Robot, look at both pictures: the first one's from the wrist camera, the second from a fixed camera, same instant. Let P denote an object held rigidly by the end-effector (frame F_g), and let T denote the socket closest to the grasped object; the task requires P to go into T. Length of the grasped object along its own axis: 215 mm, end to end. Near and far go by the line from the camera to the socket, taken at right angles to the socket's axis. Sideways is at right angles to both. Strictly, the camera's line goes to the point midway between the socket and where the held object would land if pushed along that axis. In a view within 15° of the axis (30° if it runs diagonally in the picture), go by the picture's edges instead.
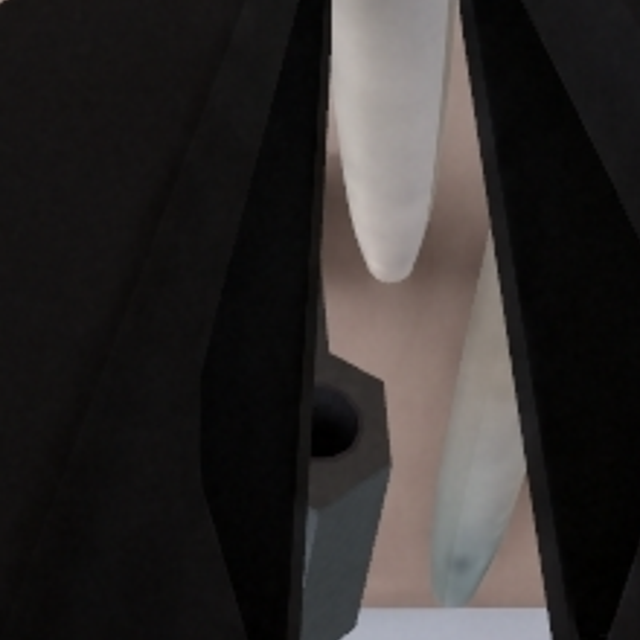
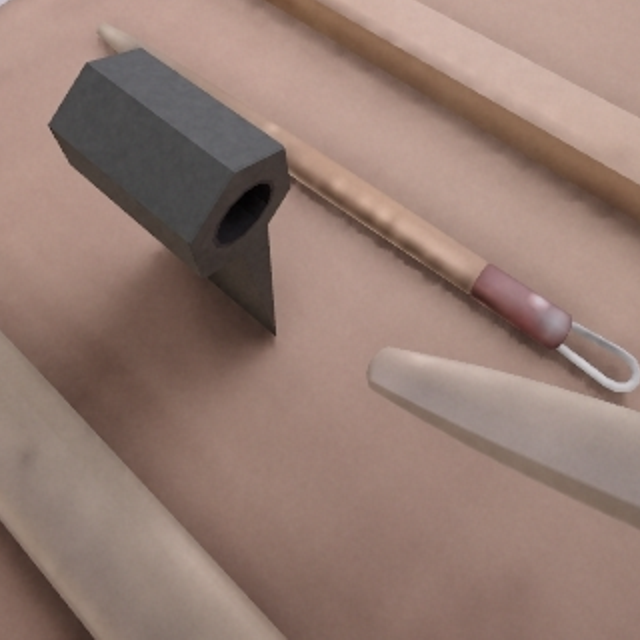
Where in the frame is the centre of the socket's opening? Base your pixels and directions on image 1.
(316, 421)
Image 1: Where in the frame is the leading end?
(390, 265)
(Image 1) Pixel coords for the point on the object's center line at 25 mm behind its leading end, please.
(389, 194)
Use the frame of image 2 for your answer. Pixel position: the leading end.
(374, 366)
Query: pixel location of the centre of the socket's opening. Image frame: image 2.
(244, 213)
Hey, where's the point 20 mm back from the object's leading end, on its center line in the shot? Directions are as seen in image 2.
(493, 412)
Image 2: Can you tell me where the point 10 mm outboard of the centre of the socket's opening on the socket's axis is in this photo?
(284, 244)
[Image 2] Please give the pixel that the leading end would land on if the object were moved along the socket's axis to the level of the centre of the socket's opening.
(217, 238)
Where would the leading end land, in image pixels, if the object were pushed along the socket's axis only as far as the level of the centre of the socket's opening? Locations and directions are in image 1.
(357, 425)
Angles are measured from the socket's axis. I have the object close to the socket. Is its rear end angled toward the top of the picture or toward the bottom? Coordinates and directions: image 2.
Top
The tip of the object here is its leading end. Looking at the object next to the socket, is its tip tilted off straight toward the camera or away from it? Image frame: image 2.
Its tip is tilted off away from the camera.
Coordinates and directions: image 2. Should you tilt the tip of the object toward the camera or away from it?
toward
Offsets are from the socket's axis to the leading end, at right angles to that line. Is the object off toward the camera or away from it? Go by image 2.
toward
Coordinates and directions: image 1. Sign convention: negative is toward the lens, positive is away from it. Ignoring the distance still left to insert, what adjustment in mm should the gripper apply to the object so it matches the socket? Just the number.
-1
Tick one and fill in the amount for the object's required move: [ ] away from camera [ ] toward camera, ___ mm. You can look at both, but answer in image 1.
Toward camera, 1 mm
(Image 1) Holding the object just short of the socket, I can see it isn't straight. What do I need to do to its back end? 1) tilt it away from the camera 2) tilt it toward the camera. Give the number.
1
